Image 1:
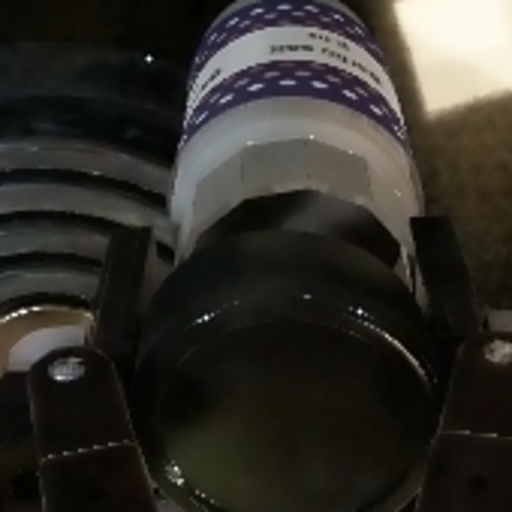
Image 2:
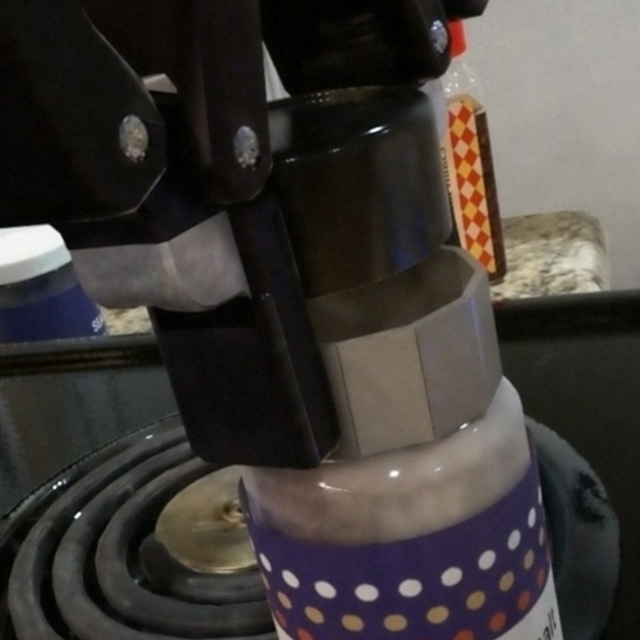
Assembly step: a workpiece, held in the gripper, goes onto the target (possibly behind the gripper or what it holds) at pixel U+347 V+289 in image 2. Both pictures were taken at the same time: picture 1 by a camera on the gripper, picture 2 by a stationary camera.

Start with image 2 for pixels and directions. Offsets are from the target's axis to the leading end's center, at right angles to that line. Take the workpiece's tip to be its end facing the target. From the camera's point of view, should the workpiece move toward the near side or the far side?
Toward the near side.
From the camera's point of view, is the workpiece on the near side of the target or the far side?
The far side.
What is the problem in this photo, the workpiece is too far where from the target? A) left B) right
A
